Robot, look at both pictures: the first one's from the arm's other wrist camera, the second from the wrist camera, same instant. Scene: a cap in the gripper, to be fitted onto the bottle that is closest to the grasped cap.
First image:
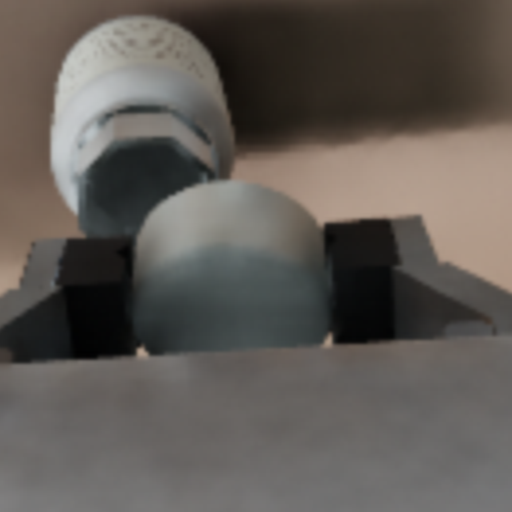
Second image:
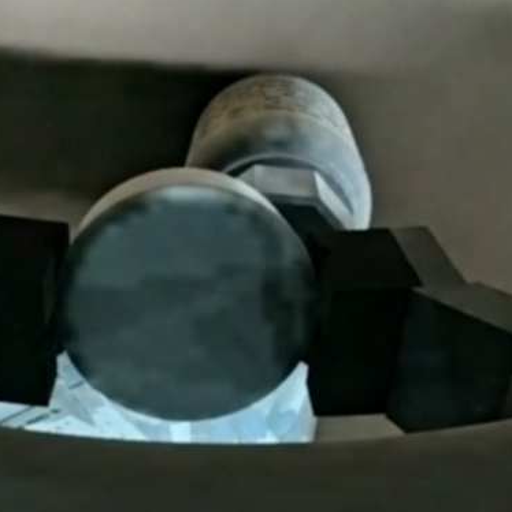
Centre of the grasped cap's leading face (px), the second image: [183, 277]
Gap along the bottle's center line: 13.1 mm
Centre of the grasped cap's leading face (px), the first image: [231, 253]
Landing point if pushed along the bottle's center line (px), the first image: [223, 215]
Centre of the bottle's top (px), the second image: [276, 262]
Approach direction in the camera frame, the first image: [-0.06, -0.36, 0.93]
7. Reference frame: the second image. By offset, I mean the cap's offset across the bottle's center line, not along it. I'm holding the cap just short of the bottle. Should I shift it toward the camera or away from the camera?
I should shift it away from the camera.
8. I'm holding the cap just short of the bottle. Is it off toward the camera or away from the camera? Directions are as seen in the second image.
It's off toward the camera.
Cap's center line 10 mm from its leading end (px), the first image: [230, 300]
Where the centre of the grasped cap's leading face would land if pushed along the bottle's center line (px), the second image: [192, 232]
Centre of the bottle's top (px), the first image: [146, 201]
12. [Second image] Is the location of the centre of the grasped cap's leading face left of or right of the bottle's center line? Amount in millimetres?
Left, 12.4 mm
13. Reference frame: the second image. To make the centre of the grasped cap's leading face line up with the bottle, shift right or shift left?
Right
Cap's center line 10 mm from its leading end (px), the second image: [186, 301]
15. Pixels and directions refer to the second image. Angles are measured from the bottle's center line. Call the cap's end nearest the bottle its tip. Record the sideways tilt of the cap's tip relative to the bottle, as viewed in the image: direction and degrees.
Left, 7°
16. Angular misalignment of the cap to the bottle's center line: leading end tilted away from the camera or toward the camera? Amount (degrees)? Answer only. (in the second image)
Away, 14°
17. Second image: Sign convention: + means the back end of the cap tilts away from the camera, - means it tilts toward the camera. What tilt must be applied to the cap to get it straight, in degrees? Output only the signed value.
+14
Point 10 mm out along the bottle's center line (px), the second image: [277, 296]
